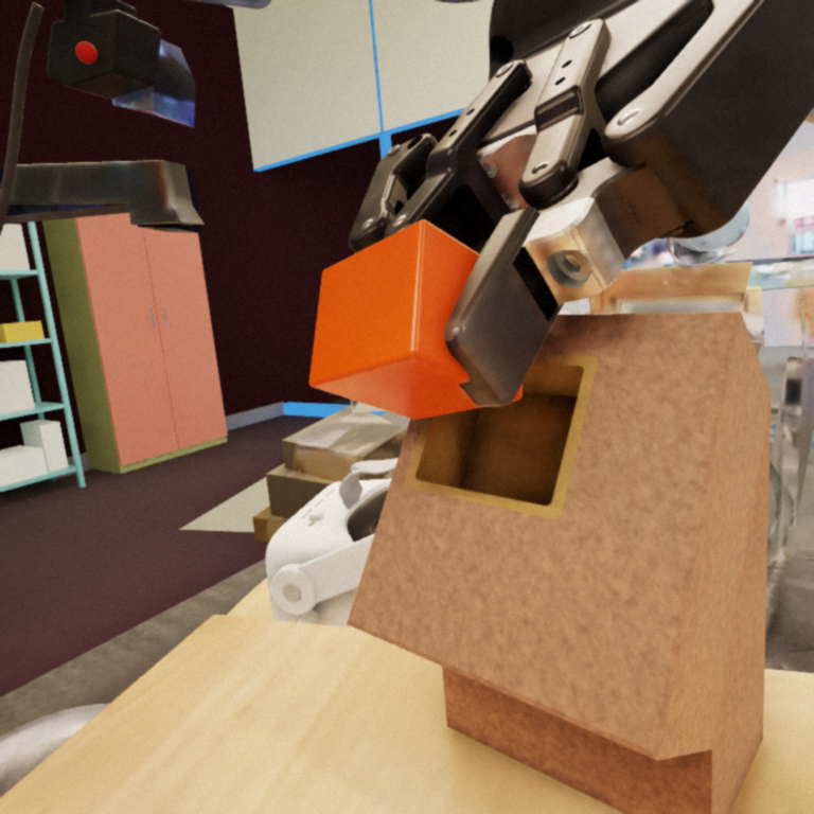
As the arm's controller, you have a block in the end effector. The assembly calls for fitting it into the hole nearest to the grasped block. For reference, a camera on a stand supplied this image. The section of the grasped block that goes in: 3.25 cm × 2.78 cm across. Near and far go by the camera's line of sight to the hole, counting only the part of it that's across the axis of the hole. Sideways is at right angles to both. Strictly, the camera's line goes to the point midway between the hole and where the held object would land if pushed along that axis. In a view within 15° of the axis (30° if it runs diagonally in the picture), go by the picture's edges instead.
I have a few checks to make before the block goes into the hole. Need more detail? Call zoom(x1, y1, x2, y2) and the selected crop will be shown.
zoom(260, 180, 680, 600)
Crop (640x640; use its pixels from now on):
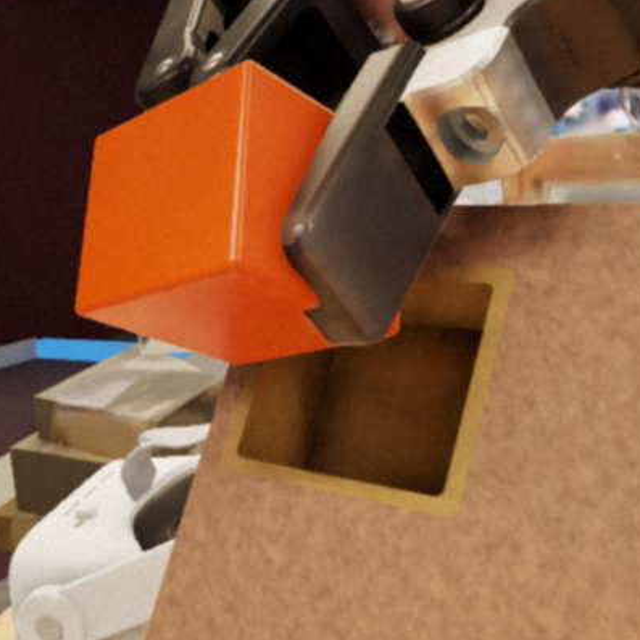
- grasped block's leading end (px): x=317, y=267
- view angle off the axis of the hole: 35°
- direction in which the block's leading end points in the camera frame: [0.72, 0.24, 0.65]
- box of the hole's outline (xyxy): [235, 275, 494, 498]
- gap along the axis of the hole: 10 mm

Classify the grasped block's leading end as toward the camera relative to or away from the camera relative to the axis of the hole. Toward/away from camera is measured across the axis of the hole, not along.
away

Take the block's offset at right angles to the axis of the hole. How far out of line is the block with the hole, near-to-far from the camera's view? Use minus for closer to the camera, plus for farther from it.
+11 mm

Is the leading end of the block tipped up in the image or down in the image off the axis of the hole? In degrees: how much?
up, 11°

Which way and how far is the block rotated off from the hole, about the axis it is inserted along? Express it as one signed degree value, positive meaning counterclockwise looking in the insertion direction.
+11°

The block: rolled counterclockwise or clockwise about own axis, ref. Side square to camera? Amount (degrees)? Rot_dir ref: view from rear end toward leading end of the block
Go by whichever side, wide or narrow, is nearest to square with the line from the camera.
counterclockwise, 30°
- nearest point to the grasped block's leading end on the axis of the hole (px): x=324, y=350
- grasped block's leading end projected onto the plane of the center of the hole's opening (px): x=349, y=294

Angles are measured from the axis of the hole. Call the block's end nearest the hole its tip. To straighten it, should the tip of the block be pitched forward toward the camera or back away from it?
The tip should be pitched back away from the camera.

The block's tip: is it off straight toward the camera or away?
Toward, by 4°.
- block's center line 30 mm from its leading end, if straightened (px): x=201, y=169
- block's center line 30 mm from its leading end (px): x=170, y=201

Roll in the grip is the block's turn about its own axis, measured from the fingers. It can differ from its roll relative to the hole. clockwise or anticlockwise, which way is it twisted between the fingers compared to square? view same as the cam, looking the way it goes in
anticlockwise

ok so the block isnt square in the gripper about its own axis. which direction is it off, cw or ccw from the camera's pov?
ccw
